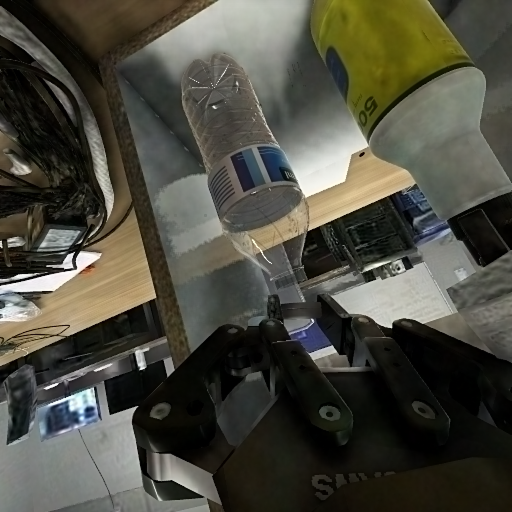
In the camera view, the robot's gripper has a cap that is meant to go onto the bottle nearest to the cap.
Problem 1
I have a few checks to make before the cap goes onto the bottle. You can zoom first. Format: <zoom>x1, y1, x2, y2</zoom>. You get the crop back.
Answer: <zoom>240, 250, 340, 350</zoom>
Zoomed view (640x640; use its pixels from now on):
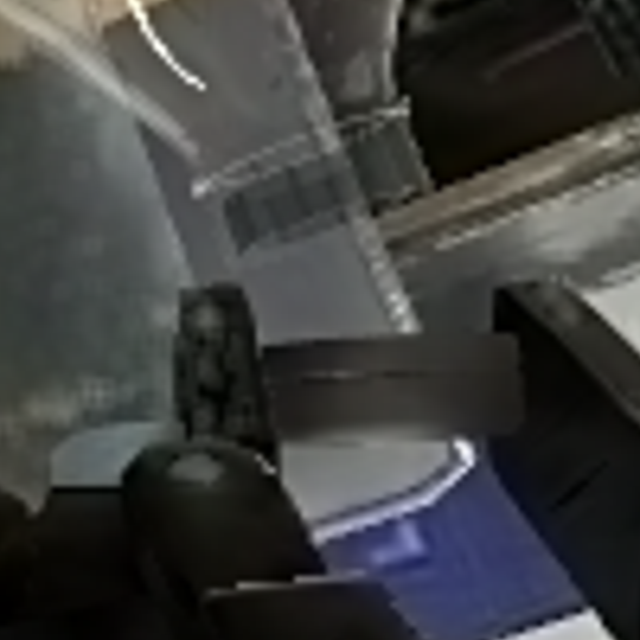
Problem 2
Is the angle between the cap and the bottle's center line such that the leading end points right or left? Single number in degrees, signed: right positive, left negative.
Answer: 17
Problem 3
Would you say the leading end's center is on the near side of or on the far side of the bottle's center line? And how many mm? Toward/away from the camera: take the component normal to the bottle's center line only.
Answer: Can't tell exactly from this view: probably between 37 mm to the near side and 8 mm to the near side. A closer look or another angle would help.
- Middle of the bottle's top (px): [327, 222]
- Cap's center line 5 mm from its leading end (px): [385, 392]
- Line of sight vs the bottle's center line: 84 deg
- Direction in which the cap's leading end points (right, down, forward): [-0.05, -0.97, 0.23]
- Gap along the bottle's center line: 14 mm
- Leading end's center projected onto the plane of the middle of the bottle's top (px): [328, 208]
